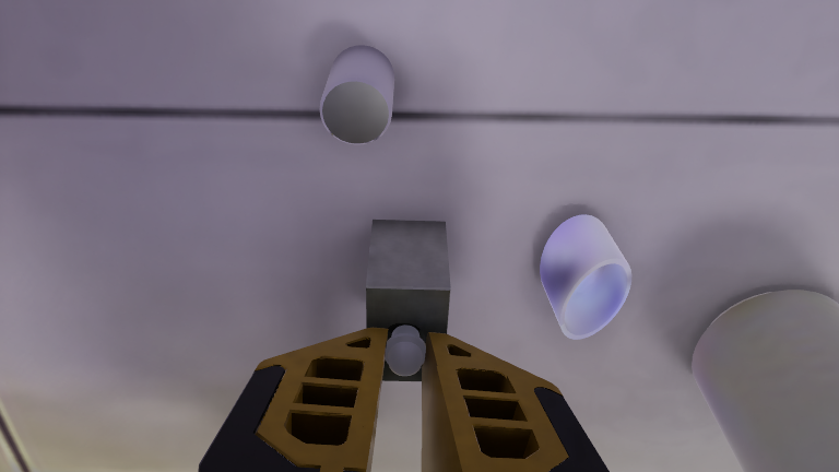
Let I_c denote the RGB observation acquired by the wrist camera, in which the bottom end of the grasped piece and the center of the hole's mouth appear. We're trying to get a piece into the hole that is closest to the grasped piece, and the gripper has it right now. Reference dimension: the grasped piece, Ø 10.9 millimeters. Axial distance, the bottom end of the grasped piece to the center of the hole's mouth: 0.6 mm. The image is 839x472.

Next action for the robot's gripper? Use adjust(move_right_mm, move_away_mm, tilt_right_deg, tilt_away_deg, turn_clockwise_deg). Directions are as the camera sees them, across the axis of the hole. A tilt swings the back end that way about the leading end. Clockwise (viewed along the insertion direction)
adjust(-0.7, 1.7, 0, 7, 0)
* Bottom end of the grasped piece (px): [405, 336]
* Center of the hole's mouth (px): [403, 339]
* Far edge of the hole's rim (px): [402, 356]
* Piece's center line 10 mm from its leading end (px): [405, 360]
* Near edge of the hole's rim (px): [403, 323]
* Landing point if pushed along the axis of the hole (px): [405, 335]
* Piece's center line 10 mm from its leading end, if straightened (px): [405, 364]
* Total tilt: 7°
